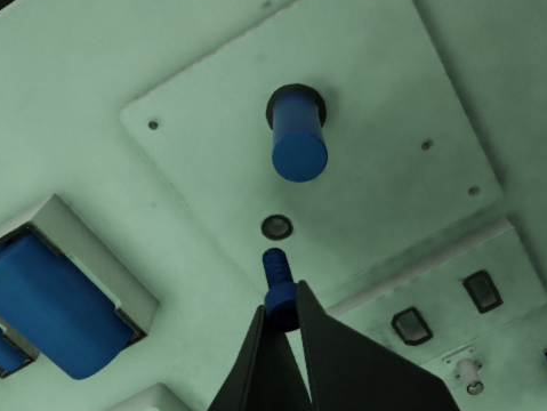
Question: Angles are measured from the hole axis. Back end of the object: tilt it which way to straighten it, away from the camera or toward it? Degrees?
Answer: Toward the camera, 2°

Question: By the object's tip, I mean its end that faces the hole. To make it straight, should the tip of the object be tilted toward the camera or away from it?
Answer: The tip should be tilted 2° away from the camera.

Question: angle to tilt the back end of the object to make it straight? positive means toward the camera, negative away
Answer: +2°

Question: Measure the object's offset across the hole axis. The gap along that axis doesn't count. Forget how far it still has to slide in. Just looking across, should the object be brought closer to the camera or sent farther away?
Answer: farther away

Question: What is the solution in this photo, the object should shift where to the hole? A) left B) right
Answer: B

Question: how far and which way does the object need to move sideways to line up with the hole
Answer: 1 mm right

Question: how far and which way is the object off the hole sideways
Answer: 1 mm left

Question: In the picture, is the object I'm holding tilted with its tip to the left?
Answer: Yes

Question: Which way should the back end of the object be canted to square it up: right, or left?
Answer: It should be canted left.
